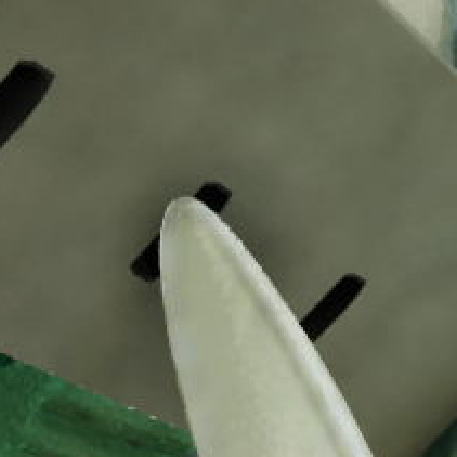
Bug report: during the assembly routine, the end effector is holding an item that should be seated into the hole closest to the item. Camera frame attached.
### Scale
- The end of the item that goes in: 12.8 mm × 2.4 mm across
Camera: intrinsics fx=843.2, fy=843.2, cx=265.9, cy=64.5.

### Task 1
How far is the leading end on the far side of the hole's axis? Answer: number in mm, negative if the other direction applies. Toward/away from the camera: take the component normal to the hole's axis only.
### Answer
-6.6
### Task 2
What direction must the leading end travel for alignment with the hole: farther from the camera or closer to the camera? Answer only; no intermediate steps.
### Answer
Farther
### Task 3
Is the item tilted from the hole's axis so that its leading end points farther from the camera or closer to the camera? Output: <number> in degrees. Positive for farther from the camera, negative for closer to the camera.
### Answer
-1
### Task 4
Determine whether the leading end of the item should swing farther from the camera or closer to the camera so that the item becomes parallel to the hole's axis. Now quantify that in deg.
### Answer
Farther, 1°
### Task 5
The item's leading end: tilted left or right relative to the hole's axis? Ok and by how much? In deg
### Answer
Right, 1°
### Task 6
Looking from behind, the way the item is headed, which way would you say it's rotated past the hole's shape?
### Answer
Clockwise.
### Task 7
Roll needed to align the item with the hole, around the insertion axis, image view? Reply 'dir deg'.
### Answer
ccw 6
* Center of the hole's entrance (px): (181, 232)
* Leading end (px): (175, 202)
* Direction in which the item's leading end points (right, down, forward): [-0.32, -0.45, 0.84]
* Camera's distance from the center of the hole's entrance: 11.0 cm
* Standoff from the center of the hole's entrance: 2.5 mm
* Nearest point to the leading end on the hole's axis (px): (186, 244)
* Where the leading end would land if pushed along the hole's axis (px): (171, 191)
